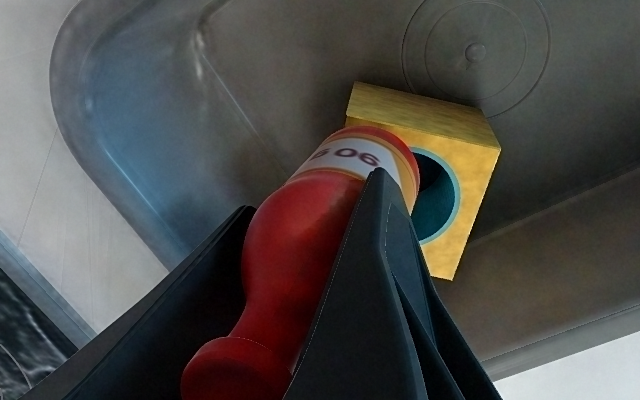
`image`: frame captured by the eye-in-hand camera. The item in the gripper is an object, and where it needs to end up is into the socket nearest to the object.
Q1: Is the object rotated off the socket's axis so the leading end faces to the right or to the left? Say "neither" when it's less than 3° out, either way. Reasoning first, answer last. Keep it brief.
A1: Leading end at (365, 176)
50 mm back along its center line: (322, 250)
If it were straight, that would be at (356, 262)
The difference has a component of 34.2 px to the left
At about 4.31 px/mm, that's 34.2 / 4.31 = 7.9 mm
Its back end leans asin(7.9 / 50) = 9° that way, so its leading end points to the right
Final answer: Right
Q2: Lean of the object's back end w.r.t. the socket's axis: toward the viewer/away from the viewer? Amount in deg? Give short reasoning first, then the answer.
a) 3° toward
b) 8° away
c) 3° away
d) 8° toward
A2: Leading end at (365, 176)
50 mm back along its center line: (322, 250)
If it were straight, that would be at (356, 262)
The difference has a component of 9.2 px toward the viewer
At about 3.69 px/mm, that's 9.2 / 3.69 = 2.5 mm
Its back end leans asin(2.5 / 50) = 3° that way, so its leading end points away from the viewer
Final answer: a
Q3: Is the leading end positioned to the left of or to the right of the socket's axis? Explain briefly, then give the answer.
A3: Leading end at (365, 176), socket at (402, 199)
Gap along the axis ≈ 15.5 mm
Pushed straight in, it lands at (368, 158)
Its miss has a component of 36.1 px to the left
Scale that way ≈ 2.92 px/mm
Offset = 36.1 / 2.92 = 12.4 mm
Final answer: Left
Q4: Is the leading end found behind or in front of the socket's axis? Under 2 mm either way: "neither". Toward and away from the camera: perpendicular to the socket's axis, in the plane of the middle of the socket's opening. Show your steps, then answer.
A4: Leading end at (365, 176), socket at (402, 199)
Gap along the axis ≈ 15.5 mm
Pushed straight in, it lands at (368, 158)
Its miss has a component of 40.2 px toward the viewer
Scale that way ≈ 2.66 px/mm
Offset = 40.2 / 2.66 = 15.1 mm
Final answer: In front
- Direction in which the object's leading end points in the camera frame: [0.28, -0.38, 0.88]
